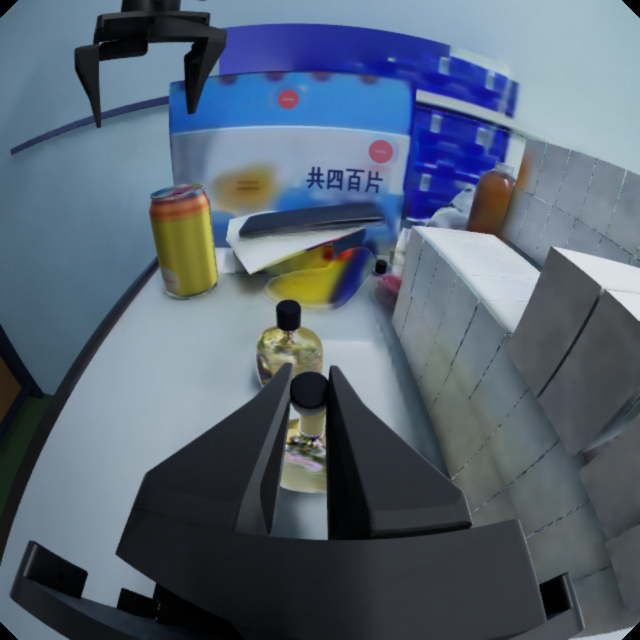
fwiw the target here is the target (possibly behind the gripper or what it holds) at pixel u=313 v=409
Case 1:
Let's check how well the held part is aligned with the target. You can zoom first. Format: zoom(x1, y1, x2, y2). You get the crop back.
zoom(260, 340, 360, 440)
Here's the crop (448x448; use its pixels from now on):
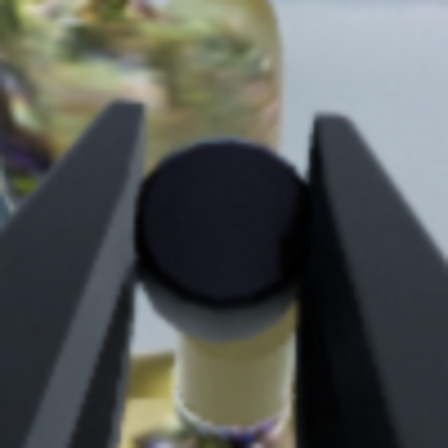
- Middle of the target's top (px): [237, 310]
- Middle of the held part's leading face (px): [221, 262]
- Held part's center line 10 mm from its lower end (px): [224, 232]
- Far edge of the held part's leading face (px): [225, 182]
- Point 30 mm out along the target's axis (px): [250, 82]
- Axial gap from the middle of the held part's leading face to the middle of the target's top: 6.7 mm
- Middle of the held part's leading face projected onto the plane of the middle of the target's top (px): [219, 306]
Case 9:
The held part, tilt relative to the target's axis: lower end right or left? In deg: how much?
Left, 1 degree
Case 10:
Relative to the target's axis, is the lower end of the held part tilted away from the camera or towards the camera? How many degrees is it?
Away, 24 degrees
